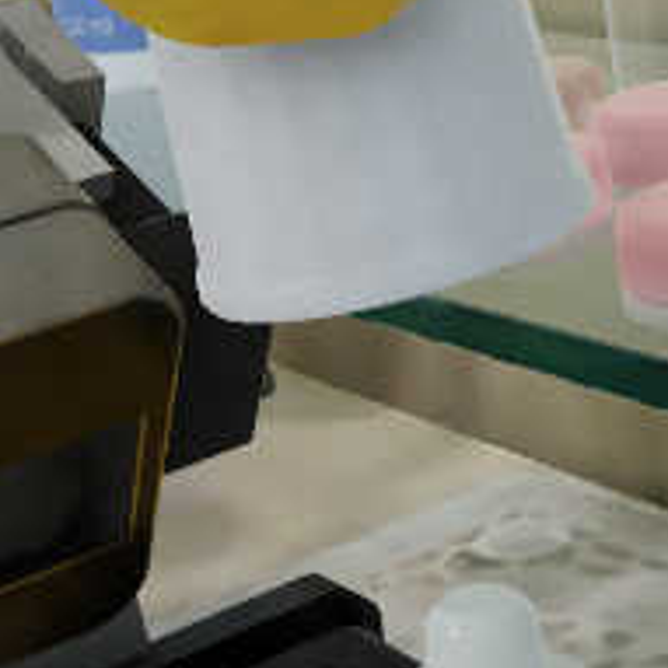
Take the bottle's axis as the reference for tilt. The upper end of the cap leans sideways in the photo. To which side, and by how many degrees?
Left, 6°
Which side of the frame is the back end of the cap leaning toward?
Left
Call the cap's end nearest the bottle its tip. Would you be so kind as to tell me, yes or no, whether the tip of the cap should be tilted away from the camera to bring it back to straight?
Yes
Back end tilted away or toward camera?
away
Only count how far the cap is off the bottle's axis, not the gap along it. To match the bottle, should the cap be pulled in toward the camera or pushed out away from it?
Pulled in
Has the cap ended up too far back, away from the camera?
Yes
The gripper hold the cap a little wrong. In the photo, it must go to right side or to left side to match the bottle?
Right side
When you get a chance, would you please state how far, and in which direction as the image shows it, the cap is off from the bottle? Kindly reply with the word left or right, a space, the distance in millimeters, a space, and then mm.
left 1.4 mm
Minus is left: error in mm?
-1.4 mm
